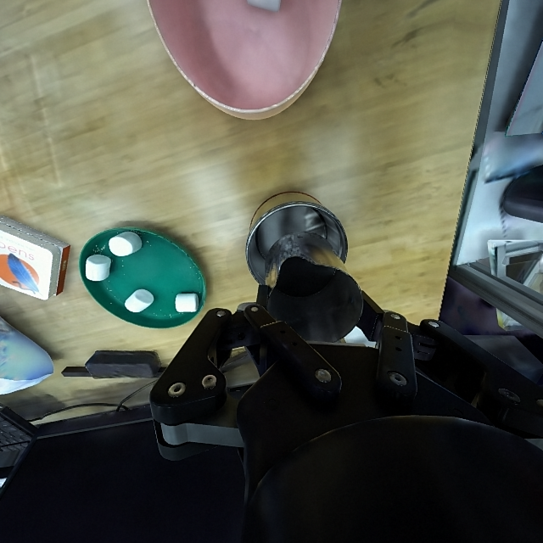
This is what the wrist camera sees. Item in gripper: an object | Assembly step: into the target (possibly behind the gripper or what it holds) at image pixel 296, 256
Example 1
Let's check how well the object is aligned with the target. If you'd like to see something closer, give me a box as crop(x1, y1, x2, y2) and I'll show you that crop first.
crop(190, 150, 410, 370)
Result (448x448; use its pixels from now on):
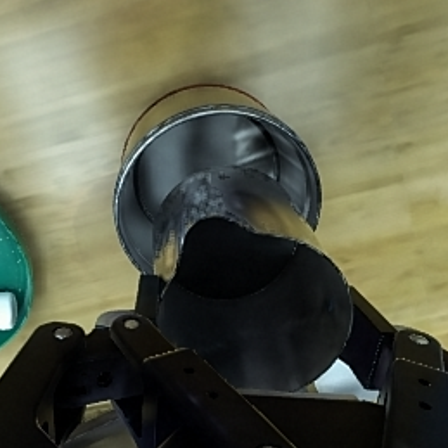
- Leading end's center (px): (225, 238)
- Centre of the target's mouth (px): (217, 216)
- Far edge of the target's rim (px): (241, 292)
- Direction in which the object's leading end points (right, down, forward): [0.02, -0.38, 0.92]
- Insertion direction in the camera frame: [-0.02, -0.50, 0.87]
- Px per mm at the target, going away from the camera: 1.6
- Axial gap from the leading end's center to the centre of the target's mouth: 8 mm
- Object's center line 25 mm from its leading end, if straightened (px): (233, 262)
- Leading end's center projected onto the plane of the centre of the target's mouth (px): (223, 231)
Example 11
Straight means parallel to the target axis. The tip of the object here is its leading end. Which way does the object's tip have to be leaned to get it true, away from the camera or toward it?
Toward
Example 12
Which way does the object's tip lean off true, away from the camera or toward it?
Away
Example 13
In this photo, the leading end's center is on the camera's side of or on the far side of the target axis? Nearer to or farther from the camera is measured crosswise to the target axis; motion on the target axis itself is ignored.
Far side
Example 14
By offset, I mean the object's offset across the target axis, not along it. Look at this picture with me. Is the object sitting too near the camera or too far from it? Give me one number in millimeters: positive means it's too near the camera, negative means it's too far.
-10 mm
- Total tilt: 8°
